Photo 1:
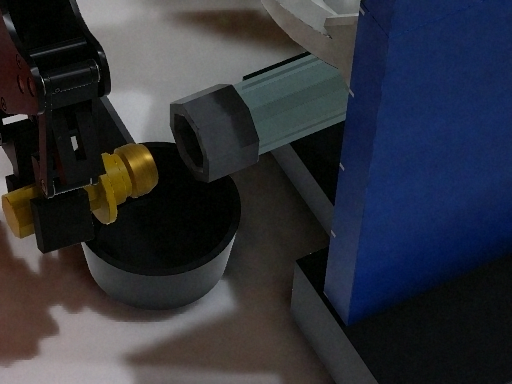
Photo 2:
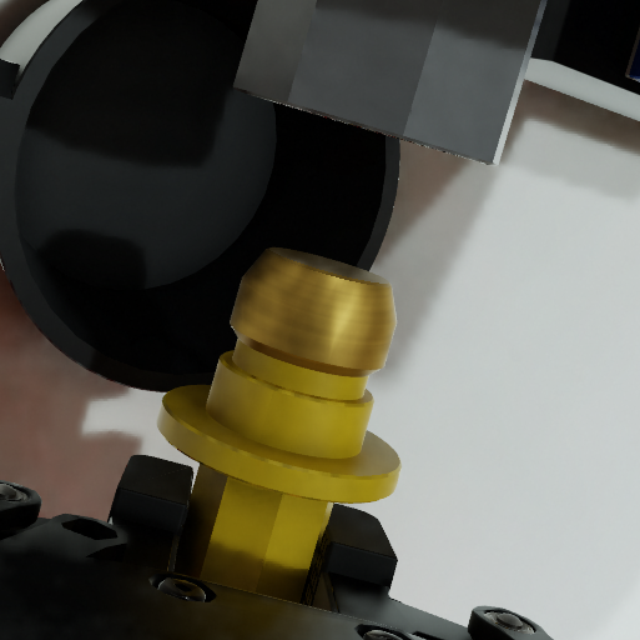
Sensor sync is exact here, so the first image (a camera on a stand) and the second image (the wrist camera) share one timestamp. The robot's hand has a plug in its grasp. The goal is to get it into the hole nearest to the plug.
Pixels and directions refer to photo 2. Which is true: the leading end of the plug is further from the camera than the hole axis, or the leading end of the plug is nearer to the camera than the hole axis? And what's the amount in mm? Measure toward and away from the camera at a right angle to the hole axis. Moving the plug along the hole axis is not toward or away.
1.8 mm further
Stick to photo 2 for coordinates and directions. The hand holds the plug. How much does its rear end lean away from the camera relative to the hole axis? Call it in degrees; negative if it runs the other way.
-1
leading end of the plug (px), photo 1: [149, 164]
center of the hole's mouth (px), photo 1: [188, 143]
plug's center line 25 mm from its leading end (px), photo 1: [83, 189]
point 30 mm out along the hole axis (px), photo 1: [110, 174]
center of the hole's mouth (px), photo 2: [367, 129]
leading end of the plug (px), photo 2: [329, 265]
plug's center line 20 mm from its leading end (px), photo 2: [281, 435]
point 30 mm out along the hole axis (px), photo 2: [291, 387]
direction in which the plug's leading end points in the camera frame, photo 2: [0.27, -0.96, -0.01]
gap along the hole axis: 15.9 mm
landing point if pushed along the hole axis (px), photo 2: [369, 129]
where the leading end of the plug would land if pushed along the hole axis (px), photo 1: [190, 147]
